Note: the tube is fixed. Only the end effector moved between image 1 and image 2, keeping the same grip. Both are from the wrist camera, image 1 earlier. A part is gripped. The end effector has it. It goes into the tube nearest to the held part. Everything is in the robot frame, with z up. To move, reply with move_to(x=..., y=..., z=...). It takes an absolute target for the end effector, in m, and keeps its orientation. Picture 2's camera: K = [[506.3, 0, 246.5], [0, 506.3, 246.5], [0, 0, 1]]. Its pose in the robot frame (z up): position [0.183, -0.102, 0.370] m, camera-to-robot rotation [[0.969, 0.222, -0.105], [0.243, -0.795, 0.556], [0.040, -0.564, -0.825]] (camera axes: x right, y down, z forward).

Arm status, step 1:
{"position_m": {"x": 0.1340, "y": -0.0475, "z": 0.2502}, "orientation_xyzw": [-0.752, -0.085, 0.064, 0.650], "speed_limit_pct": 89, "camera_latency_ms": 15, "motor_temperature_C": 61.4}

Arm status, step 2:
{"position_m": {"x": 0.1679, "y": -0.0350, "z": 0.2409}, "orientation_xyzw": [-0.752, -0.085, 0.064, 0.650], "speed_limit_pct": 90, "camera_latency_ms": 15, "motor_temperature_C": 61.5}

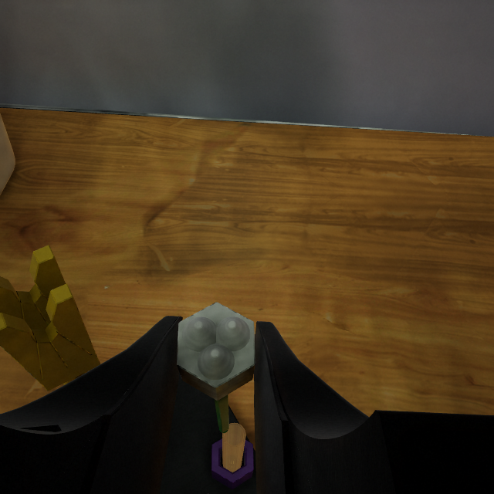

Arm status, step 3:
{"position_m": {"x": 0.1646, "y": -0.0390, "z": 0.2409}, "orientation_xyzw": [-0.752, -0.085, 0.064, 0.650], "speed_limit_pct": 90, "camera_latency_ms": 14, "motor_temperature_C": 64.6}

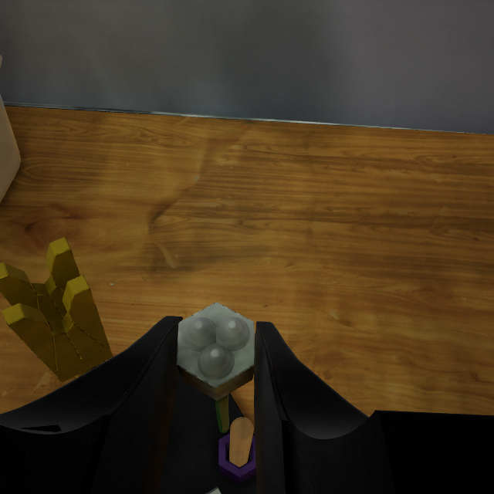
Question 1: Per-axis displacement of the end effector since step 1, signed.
{"x": 0.0306, "y": 0.0085, "z": -0.0093}
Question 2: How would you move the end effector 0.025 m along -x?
move_to(x=0.1396, y=-0.0390, z=0.2409)
